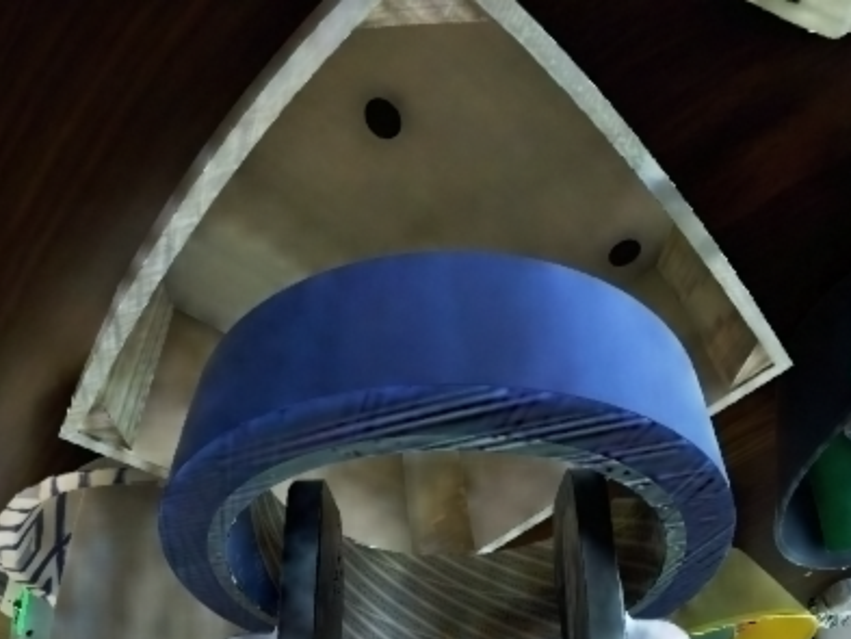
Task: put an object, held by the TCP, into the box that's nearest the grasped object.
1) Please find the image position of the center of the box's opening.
[433, 381]
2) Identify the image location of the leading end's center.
[447, 464]
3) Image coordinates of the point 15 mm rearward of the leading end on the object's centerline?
[447, 532]
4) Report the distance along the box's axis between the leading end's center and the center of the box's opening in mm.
25 mm
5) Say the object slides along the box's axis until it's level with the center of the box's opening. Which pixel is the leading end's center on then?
[434, 374]
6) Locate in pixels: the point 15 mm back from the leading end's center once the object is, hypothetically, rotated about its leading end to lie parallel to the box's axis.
[457, 530]
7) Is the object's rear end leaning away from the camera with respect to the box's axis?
Yes
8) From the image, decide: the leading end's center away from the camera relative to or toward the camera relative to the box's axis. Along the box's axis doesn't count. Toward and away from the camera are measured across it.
Toward
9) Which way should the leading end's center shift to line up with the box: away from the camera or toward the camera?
Away
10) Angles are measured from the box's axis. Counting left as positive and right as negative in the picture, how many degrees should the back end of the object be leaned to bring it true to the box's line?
-6.7°
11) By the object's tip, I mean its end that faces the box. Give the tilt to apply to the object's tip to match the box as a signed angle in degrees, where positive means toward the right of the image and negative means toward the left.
-6.7°
